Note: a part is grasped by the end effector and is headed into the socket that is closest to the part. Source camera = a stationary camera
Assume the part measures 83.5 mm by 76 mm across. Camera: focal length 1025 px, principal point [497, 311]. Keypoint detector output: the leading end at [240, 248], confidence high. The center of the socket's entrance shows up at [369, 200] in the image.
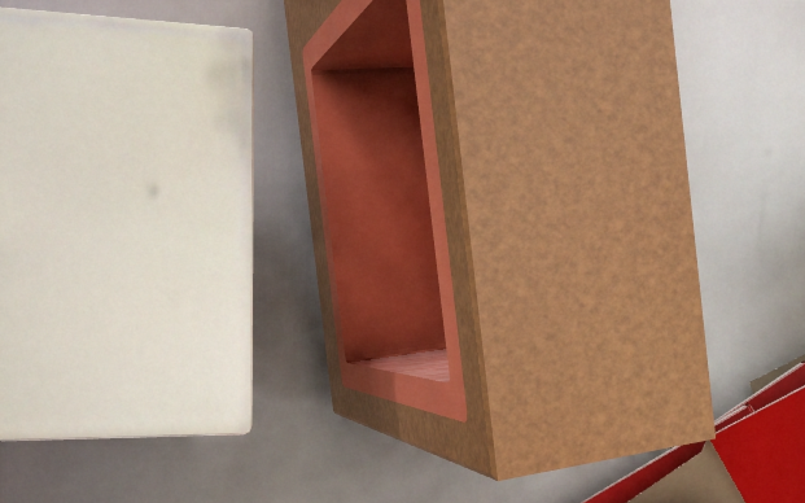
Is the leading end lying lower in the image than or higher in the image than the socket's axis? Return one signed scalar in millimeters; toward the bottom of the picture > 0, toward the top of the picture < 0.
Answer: 8.1
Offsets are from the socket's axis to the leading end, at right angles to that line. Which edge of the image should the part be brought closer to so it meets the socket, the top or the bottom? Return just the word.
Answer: top
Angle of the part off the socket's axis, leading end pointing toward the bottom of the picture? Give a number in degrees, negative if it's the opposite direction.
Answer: 7.0
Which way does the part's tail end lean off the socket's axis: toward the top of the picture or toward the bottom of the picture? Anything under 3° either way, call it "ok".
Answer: Up
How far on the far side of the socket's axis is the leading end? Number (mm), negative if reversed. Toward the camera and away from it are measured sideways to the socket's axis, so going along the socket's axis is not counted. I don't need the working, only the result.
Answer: 10.5
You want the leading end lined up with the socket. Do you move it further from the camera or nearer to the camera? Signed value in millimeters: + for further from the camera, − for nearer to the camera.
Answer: -10.5
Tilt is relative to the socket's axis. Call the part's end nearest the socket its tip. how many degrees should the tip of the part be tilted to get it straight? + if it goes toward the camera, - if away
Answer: -4.8°
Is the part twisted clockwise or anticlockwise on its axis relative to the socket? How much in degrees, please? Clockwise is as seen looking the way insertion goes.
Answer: Anticlockwise, 1.5°
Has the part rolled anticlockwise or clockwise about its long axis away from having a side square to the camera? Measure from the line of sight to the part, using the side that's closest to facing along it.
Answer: Anticlockwise
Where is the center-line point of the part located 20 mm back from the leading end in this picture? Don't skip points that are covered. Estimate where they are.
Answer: [146, 245]
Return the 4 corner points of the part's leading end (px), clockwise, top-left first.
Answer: [255, 26], [252, 435], [230, 405], [232, 117]
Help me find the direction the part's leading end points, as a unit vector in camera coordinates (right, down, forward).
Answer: [0.95, 0.01, 0.30]
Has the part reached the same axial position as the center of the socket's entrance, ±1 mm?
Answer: No
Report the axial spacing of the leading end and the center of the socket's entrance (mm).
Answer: 27.8 mm
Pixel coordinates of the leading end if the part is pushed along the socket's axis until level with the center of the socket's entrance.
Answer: [361, 236]
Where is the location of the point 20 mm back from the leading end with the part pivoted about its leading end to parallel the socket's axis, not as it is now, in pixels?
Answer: [147, 257]
